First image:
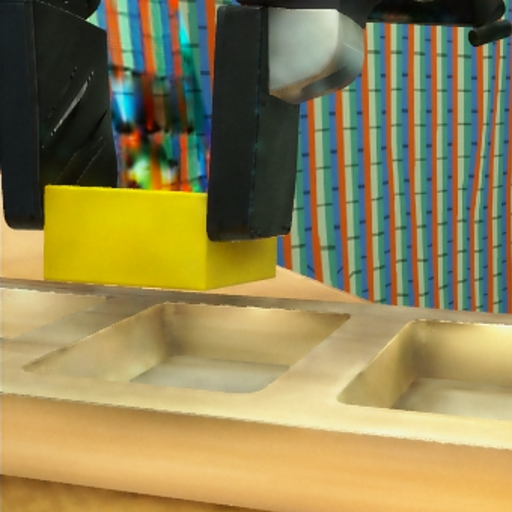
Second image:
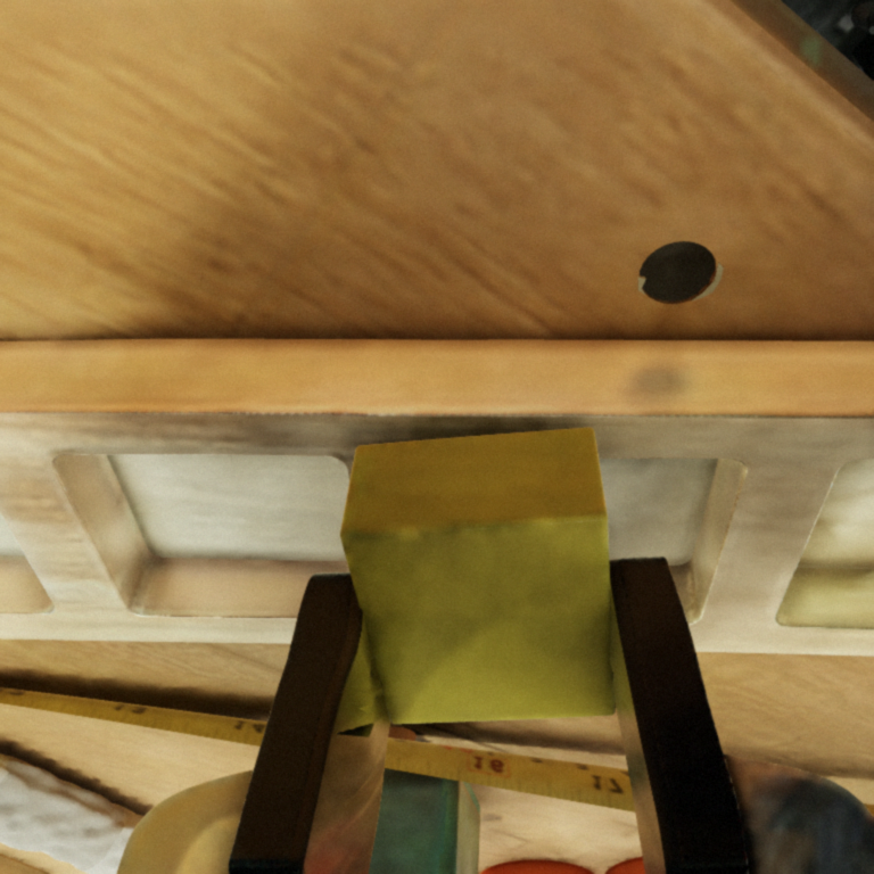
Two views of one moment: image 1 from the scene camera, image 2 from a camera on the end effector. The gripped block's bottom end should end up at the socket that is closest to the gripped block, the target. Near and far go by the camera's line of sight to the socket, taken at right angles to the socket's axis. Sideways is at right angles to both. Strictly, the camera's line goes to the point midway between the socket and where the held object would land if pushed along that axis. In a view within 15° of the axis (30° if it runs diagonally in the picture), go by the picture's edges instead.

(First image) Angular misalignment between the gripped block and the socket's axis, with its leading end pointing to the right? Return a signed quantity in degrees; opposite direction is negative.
-6
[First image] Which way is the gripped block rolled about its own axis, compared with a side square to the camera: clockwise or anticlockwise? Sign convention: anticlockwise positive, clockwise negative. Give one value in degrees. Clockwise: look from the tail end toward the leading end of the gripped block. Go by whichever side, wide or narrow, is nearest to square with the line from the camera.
-27
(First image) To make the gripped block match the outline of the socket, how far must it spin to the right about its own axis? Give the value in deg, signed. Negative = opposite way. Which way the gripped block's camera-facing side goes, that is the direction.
-6
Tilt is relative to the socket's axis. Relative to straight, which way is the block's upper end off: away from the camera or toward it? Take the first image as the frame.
Its upper end is off away from the camera.
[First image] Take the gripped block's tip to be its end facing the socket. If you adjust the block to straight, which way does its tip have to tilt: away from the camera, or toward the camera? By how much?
Away from the camera, 9 degrees
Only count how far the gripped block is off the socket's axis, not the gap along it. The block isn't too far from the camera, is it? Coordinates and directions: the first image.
Yes, it is.
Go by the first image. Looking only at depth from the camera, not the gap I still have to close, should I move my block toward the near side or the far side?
Toward the near side.
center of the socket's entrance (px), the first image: (202, 340)
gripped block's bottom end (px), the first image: (171, 279)
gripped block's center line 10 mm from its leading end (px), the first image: (172, 224)
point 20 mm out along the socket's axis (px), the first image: (194, 222)
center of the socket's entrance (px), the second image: (578, 549)
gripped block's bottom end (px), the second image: (487, 536)
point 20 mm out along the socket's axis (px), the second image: (588, 677)
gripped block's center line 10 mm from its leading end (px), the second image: (487, 593)
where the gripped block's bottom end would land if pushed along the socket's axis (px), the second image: (488, 495)
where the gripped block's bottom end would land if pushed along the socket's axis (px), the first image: (174, 315)
